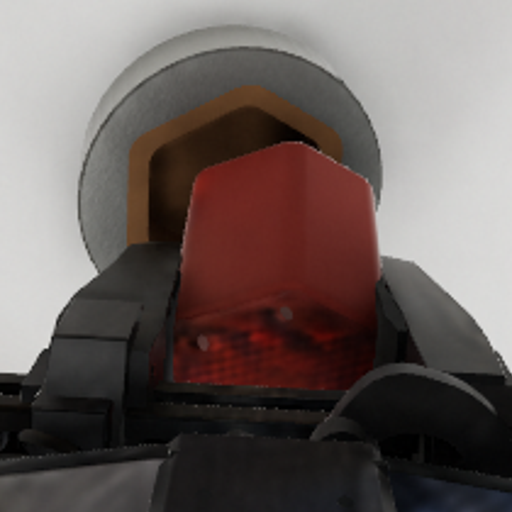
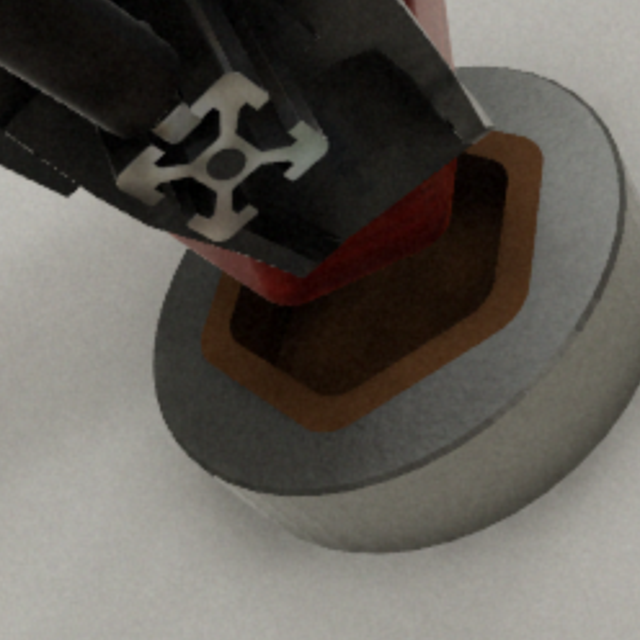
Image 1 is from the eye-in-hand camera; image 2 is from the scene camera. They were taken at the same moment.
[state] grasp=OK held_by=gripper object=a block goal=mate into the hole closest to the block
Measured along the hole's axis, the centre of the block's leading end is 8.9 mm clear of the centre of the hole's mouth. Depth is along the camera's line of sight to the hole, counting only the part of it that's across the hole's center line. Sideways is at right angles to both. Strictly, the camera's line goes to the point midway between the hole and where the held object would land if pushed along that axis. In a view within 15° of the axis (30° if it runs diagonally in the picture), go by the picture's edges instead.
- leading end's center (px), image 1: (281, 211)
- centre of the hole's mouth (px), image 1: (236, 194)
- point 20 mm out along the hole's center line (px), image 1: (250, 240)
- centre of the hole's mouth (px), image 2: (362, 256)
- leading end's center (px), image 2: (313, 179)
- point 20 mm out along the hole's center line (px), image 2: (287, 160)
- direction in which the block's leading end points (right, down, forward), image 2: [0.20, 0.52, 0.83]
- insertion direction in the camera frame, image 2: [0.50, 0.55, 0.67]
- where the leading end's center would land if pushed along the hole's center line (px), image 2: (344, 219)
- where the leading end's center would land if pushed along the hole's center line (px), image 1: (274, 193)
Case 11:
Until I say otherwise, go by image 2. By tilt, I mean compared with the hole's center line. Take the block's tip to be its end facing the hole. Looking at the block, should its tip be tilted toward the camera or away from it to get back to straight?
toward
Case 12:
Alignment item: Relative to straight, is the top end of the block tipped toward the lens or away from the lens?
The top end is tipped 14° toward the lens.
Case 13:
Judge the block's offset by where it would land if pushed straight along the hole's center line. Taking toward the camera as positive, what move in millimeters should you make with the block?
9.0 mm
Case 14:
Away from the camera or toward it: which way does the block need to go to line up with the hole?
toward
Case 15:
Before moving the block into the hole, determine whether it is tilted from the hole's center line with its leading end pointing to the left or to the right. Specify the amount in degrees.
left, 13 degrees
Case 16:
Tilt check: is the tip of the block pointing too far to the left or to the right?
left
